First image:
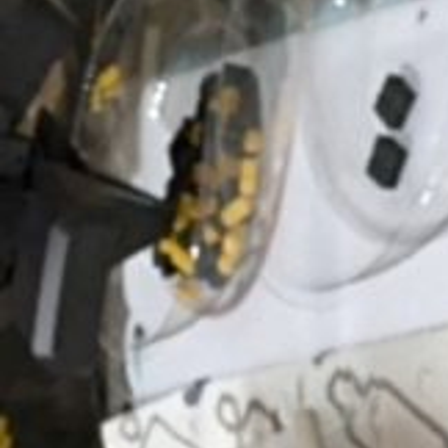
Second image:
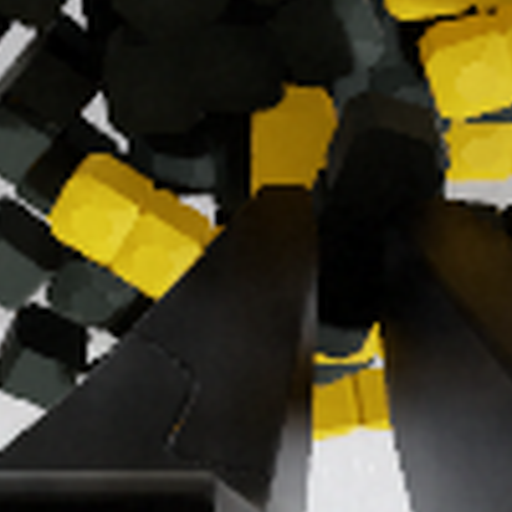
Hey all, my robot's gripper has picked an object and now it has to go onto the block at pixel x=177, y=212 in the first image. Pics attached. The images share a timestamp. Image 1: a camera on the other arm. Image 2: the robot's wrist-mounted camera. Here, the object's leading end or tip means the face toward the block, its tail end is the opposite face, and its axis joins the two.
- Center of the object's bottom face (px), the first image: (173, 215)
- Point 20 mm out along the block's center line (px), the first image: (143, 210)
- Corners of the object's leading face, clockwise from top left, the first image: (178, 187), (183, 200), (168, 242), (163, 229)
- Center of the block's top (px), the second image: (293, 185)
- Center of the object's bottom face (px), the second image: (351, 209)
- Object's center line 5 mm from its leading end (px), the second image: (356, 240)
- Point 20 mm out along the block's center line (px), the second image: (306, 311)
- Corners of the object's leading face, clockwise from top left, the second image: (353, 85), (446, 113), (349, 320), (263, 297)
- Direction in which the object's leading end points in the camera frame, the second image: [0.00, -0.49, 0.87]
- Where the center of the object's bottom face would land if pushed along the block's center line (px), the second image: (346, 181)
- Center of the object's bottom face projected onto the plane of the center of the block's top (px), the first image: (181, 215)

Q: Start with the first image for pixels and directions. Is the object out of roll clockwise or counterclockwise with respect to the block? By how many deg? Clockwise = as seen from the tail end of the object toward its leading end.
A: Clockwise, 17.3°

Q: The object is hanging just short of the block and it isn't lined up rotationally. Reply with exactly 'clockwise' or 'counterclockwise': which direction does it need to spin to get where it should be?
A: counterclockwise

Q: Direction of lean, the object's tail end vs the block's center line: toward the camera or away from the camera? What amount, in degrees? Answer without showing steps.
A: Away, 0.7°

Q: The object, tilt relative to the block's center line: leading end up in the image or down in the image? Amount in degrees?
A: Up, 1.0°

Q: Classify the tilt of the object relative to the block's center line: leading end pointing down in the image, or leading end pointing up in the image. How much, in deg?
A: Up, 1.0°

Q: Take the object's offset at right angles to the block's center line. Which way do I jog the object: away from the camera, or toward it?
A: away
